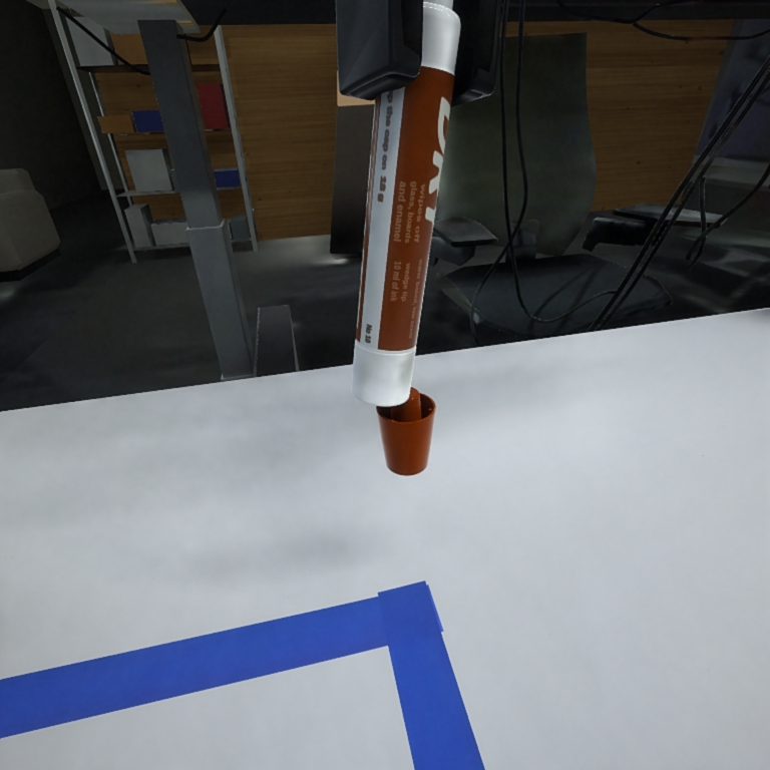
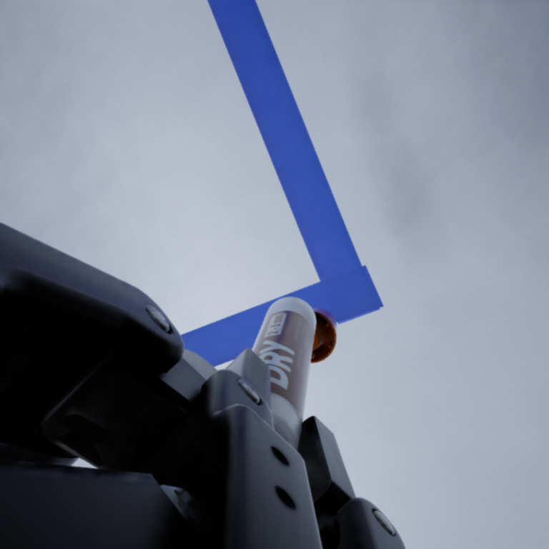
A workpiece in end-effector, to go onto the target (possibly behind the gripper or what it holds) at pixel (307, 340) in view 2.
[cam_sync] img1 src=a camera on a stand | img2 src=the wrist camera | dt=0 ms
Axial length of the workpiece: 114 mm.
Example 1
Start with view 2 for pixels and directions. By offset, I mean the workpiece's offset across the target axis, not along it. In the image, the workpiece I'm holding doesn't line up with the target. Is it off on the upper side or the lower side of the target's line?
upper

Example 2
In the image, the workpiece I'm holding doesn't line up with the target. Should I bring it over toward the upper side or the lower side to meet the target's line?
lower

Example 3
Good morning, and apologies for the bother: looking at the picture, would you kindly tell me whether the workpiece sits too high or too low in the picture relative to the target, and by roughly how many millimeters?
Too high, by 7 mm

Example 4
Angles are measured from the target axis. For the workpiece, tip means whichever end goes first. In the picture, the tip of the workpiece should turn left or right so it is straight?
right

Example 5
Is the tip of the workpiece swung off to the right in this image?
No.

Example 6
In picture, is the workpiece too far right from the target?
No

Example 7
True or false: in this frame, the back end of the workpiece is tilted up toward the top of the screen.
False

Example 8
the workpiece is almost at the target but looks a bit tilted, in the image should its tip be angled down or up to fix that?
its tip should be angled down.
